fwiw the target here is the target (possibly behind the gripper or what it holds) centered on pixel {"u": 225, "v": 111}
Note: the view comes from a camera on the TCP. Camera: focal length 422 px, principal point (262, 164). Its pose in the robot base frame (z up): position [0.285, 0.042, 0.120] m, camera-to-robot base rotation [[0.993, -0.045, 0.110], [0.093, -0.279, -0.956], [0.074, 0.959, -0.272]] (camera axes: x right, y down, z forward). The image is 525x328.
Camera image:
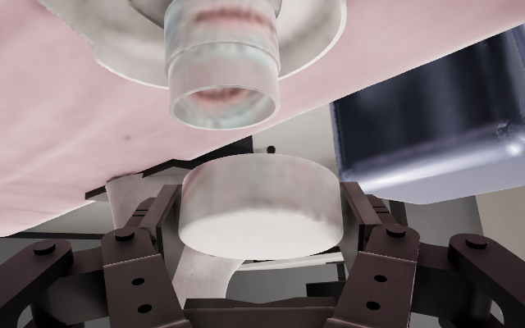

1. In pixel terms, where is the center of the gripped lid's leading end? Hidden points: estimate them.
(261, 189)

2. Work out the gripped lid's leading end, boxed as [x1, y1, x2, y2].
[182, 152, 339, 215]

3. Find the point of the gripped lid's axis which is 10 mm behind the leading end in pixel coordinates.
(260, 215)

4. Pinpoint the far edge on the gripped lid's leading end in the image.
(259, 215)

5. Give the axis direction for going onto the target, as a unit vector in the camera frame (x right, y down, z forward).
[-0.07, -0.96, 0.27]

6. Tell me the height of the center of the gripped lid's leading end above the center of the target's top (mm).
36.7

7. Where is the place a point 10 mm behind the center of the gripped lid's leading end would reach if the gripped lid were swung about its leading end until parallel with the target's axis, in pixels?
(263, 216)

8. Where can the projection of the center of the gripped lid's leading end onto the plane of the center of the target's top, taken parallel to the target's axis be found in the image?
(254, 95)

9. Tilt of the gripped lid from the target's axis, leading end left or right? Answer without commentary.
right

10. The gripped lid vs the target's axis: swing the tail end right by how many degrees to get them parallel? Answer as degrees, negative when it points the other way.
5

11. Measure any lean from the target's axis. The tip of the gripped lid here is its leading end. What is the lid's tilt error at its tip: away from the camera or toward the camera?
The tip is off by 11° away from the camera.

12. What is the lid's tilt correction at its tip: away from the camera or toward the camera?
The tip needs 11° toward the camera.

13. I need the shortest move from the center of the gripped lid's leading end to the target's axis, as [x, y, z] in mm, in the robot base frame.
[-10.9, -13.8, 0.0]

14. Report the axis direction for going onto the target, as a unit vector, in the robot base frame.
[0.00, 0.00, -1.00]

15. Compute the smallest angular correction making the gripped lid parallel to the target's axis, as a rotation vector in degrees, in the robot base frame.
[10, 5, 0]

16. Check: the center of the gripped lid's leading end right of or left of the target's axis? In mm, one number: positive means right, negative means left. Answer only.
11.8

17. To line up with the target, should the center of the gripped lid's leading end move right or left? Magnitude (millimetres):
11.8 mm left

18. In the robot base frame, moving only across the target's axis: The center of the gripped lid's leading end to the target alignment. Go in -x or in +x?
-x

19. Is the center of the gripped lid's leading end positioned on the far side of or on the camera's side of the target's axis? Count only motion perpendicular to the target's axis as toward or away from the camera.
camera's side
